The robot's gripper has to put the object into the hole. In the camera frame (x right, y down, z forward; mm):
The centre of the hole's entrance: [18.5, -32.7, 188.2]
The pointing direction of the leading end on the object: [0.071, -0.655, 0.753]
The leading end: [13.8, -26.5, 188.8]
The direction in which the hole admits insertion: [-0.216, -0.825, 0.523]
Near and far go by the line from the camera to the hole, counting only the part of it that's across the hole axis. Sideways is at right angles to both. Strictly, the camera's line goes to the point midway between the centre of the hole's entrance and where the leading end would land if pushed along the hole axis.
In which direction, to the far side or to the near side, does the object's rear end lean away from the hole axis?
near side
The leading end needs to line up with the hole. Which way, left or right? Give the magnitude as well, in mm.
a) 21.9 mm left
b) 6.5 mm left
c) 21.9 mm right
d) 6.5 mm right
d
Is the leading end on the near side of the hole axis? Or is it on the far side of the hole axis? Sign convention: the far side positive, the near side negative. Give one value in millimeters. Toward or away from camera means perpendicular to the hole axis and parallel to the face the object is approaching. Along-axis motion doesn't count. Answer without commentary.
+2.0
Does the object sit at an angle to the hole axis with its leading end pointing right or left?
right
